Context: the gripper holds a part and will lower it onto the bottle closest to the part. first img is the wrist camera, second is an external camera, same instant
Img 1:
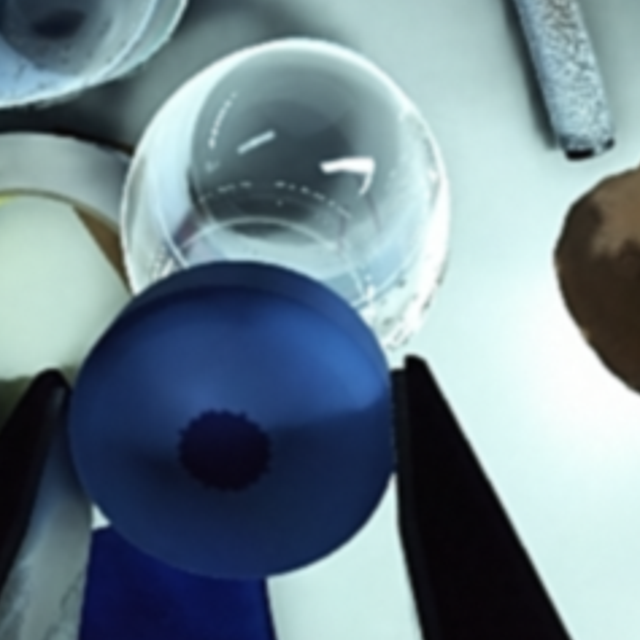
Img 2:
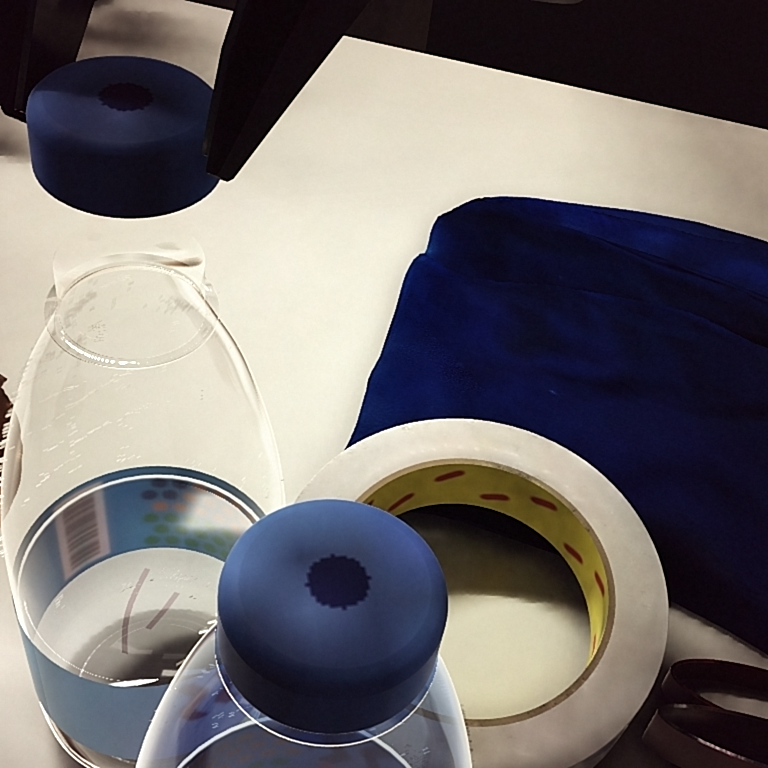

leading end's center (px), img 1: [242, 400]
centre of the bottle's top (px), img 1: [264, 300]
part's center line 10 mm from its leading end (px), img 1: [230, 440]
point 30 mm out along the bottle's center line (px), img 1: [242, 384]
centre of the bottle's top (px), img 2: [132, 305]
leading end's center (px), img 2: [129, 164]
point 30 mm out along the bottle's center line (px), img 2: [123, 170]
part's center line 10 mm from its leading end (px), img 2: [127, 112]
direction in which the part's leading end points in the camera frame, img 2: [-0.13, 0.70, 0.70]
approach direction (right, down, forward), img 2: [-0.12, 0.71, 0.70]
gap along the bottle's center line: 30.2 mm
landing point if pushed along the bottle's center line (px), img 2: [137, 299]
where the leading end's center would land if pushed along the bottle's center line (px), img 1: [263, 313]
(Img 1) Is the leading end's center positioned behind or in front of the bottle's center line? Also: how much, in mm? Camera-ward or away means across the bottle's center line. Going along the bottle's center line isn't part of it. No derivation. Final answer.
1.8 mm behind
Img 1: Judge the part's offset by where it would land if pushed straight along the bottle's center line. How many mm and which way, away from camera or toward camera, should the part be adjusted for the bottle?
1.8 mm toward the camera.
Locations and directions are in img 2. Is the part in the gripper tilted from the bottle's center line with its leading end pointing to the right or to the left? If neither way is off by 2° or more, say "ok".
ok
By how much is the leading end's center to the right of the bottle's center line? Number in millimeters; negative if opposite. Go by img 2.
1.0
